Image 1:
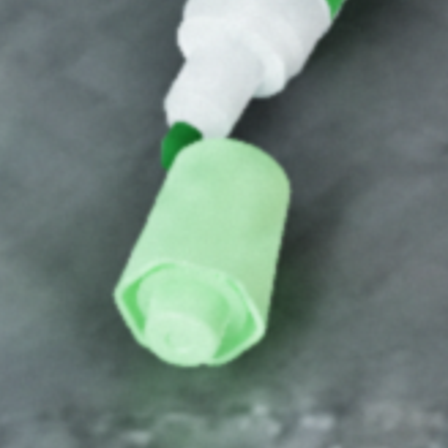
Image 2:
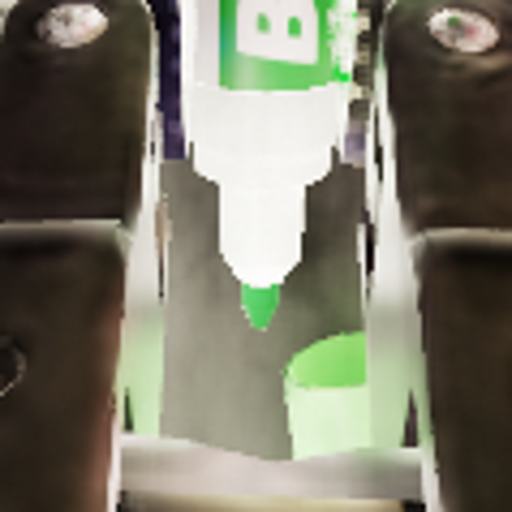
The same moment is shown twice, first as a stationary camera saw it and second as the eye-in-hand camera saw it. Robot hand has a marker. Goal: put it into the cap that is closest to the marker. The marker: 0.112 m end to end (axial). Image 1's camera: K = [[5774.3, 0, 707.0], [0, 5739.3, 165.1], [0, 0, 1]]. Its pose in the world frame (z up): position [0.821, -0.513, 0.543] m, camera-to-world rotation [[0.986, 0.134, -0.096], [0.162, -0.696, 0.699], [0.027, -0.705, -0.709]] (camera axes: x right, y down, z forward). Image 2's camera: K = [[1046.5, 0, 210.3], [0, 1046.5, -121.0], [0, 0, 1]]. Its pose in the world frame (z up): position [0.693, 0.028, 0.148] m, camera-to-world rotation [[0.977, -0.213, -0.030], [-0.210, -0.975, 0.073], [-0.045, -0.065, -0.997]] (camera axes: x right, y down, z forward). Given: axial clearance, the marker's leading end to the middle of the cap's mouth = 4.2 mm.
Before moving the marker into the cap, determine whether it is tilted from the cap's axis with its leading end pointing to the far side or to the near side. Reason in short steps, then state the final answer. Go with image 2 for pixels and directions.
If it were straight, the marker would be seen about 71° from end-on
It's seen about 63° from end-on
Its tail end leans 71 - 63 = 8° to the near side, so its leading end points to the far side
=> far side
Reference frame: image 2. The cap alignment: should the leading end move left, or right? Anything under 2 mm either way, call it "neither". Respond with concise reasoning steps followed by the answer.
Leading end at (260, 326), cap at (349, 359)
Gap along the axis ≈ 4.2 mm
Pushed straight in, it lands at (268, 363)
Its miss has a component of 80.2 px left
Scale that way ≈ 8.79 px/mm
Offset = 80.2 / 8.79 = 9.1 mm
=> right
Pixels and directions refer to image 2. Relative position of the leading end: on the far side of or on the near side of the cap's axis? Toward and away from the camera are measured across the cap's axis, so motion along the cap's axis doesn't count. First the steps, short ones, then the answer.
Image 2: leading end at (260, 326), cap at (349, 359)
Image 1: leading end at (167, 167), cap at (230, 181)
Let g be the gap along the axis, d the offset away from image 2's camera, and s the offset to the right in image 2
s ≈ -9.1 mm
In image 2 it looks 5.2 mm out along the axis: 0.93 g + 0.36 d + 0.01 s = 5.2
In image 1 it looks -0.7 mm out along the axis: 0.73 g - 0.67 d + 0.14 s = -0.7
Solving: g = 4.2 mm, d = 3.8 mm
=> far side
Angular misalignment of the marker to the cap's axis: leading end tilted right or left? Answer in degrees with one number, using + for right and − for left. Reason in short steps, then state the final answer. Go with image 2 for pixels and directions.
Leading end at (260, 326)
30 mm back along its center line: (262, 71)
If it were straight, that would be at (206, 70)
The difference has a component of 55.5 px right
At about 8.64 px/mm, that's 55.5 / 8.64 = 6.4 mm
Its tail end leans asin(6.4 / 30) = 12° that way, so its leading end points left
=> -12
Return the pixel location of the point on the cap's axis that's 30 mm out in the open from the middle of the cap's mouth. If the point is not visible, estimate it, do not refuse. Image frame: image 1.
(282, 19)
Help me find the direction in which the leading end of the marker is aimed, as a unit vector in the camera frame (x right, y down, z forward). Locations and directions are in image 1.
[-0.38, 0.74, -0.56]
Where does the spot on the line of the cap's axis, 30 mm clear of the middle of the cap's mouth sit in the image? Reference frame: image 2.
(291, 93)
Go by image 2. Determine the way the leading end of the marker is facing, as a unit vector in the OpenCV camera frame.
[0.00, 1.00, 0.08]
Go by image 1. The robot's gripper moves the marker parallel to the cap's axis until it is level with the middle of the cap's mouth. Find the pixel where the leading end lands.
(159, 190)
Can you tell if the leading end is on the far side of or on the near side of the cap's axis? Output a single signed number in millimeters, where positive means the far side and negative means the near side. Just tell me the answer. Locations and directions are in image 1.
5.7
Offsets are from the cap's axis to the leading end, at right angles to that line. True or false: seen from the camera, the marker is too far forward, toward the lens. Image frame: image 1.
False
